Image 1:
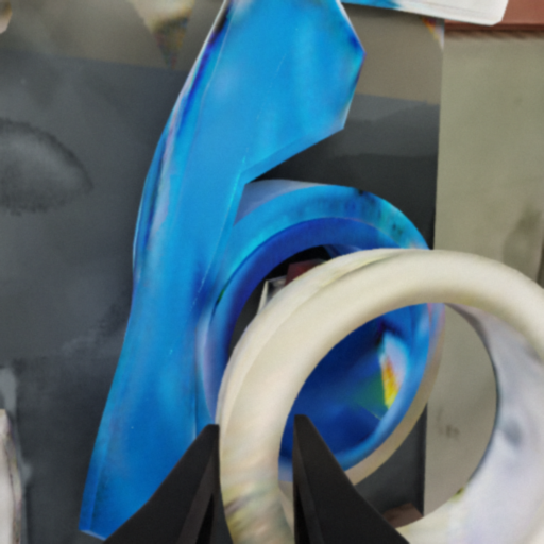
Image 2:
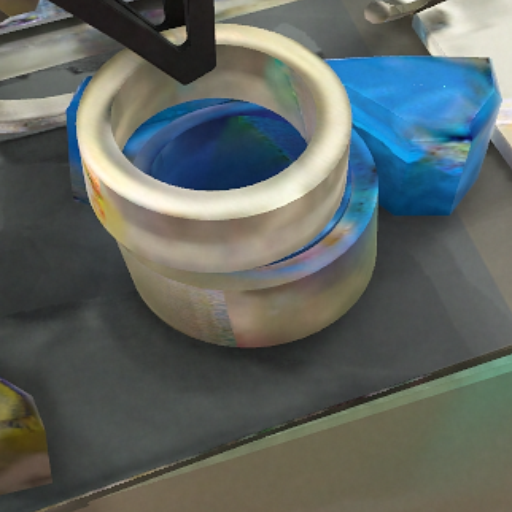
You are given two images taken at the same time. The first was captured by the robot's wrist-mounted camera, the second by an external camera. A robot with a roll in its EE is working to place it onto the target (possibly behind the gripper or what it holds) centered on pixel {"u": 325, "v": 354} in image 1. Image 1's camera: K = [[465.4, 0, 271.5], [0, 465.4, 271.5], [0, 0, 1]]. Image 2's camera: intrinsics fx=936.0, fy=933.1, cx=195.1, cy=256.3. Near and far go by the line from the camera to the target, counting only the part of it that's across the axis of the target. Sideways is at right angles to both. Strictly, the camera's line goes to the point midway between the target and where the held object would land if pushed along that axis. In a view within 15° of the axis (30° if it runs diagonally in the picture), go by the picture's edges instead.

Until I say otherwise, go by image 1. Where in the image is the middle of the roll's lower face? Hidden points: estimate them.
[386, 413]
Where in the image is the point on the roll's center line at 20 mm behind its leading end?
[425, 444]
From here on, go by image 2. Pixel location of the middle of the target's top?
[239, 178]
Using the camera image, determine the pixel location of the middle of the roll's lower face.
[215, 166]
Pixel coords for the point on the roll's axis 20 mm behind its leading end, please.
[213, 126]
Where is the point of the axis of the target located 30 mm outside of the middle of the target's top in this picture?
[236, 129]
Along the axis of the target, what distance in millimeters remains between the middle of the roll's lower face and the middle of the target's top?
23.5 mm
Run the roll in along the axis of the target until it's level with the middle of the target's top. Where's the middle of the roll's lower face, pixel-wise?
[218, 203]
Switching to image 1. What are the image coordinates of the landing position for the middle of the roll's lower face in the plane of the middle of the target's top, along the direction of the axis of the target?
[347, 383]
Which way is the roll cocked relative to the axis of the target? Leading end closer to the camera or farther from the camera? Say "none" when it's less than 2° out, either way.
Farther
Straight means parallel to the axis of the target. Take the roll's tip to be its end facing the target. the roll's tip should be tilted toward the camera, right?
yes
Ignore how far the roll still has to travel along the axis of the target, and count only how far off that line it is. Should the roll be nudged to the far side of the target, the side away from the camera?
No
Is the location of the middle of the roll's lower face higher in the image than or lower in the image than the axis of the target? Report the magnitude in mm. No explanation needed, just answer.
Lower, 3.7 mm
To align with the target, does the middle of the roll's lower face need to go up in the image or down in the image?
Up
